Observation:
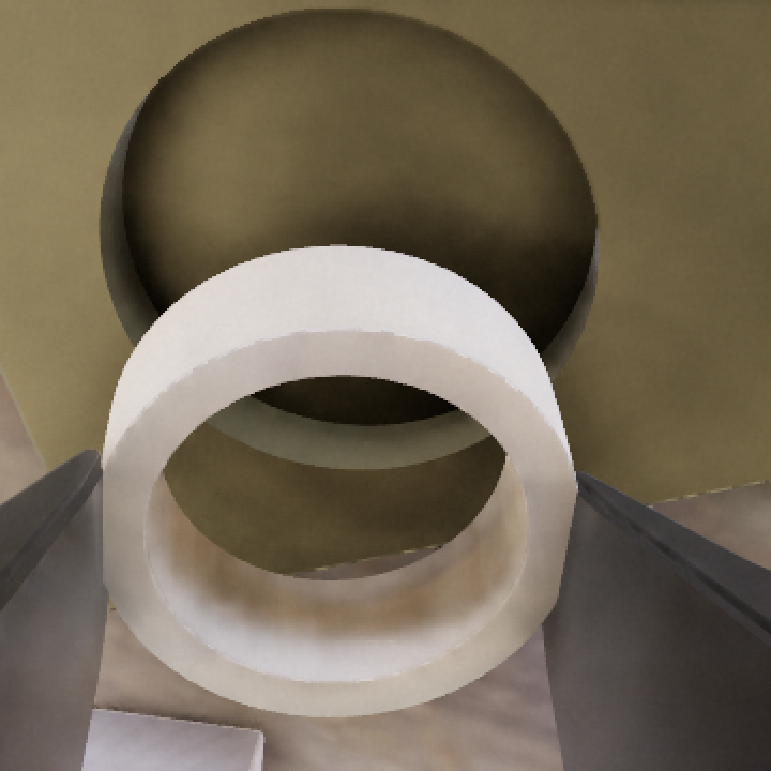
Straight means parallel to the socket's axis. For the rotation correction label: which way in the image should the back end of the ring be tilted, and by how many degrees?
Left, 9°
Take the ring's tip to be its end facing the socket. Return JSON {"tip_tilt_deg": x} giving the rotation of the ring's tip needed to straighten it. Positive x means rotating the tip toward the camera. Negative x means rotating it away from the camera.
{"tip_tilt_deg": -2}
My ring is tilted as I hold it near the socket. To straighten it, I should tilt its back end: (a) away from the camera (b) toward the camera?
b
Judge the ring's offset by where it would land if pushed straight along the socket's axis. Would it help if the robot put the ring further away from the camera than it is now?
No
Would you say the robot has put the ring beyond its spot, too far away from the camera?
Yes
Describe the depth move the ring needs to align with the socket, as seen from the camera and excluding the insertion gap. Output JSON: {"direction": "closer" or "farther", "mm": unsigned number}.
{"direction": "closer", "mm": 15.7}
